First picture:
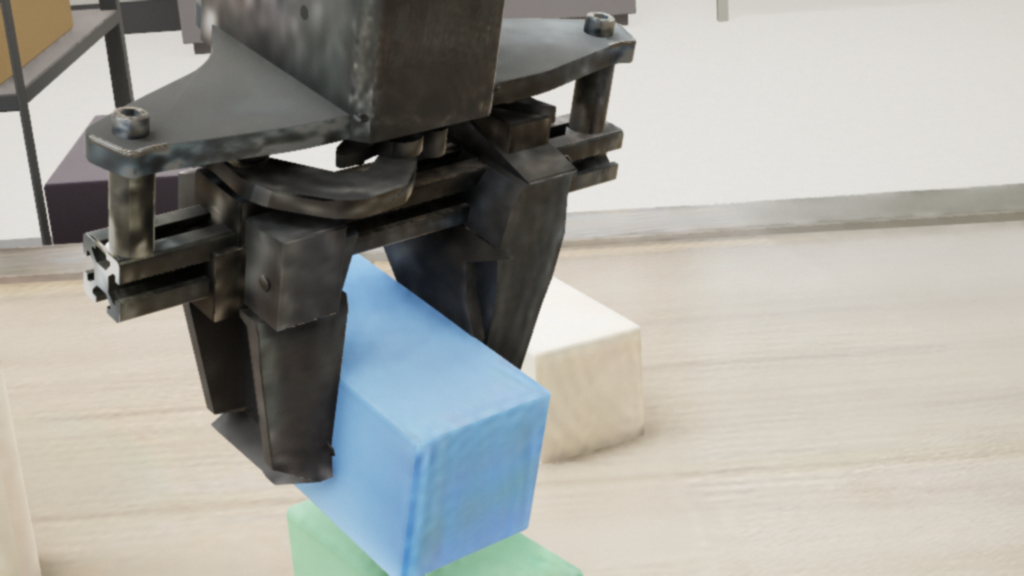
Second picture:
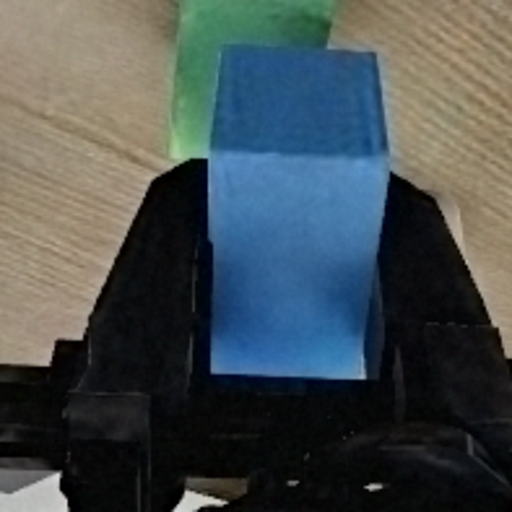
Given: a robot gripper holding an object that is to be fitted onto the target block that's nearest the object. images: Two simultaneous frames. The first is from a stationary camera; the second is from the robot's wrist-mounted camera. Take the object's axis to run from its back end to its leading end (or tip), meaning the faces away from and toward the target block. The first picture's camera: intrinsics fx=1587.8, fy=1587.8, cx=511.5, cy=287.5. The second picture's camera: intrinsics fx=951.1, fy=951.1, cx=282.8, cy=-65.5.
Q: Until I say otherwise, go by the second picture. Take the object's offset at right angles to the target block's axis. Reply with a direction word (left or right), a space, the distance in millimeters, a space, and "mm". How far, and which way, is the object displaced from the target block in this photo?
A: right 9.1 mm

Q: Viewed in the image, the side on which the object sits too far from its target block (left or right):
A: Right

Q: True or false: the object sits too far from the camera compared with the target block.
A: True

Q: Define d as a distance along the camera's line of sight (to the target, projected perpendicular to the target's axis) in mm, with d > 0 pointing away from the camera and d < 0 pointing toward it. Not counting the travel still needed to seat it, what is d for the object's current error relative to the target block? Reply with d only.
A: 4.1

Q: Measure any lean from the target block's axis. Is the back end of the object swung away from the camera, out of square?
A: No

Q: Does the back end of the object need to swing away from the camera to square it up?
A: Yes

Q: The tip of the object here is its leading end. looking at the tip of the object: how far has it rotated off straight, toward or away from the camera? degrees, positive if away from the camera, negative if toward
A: +15°

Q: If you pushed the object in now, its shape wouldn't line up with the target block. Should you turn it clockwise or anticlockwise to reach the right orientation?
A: Turn it clockwise.

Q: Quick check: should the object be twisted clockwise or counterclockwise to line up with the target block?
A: clockwise

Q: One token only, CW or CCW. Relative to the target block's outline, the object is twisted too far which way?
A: CCW
